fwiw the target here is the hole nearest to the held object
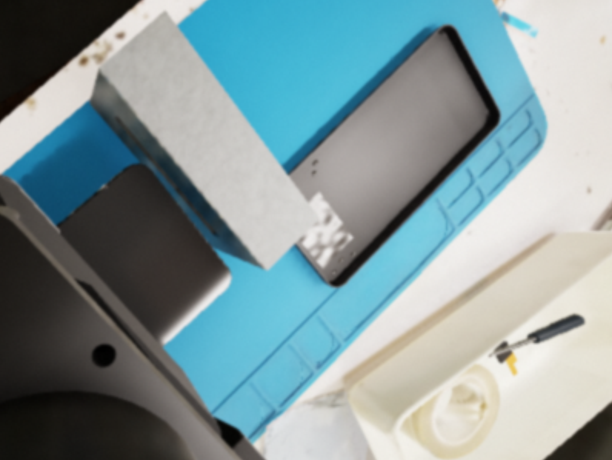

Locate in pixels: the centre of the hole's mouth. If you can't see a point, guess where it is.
[169, 180]
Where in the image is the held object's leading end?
[189, 220]
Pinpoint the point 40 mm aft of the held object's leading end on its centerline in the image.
[119, 281]
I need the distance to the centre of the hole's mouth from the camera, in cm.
17.0 cm
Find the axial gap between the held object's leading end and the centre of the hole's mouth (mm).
6.2 mm
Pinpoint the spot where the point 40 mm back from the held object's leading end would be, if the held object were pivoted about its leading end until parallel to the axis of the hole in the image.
[121, 284]
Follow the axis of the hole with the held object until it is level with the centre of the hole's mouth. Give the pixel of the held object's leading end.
[199, 210]
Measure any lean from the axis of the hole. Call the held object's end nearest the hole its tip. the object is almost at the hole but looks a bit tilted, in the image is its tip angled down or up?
its tip is angled down.
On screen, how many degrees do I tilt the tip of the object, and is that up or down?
2°, up
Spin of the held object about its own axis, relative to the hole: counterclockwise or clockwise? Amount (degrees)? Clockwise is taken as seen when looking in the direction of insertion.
0 degrees
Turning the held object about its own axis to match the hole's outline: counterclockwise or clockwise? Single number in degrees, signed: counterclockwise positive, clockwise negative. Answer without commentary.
0
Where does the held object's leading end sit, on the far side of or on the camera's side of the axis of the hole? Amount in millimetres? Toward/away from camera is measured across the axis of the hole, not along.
Can't tell exactly from this view: probably between 7.0 mm to the camera's side and 7.0 mm to the far side. A closer look or another angle would help.
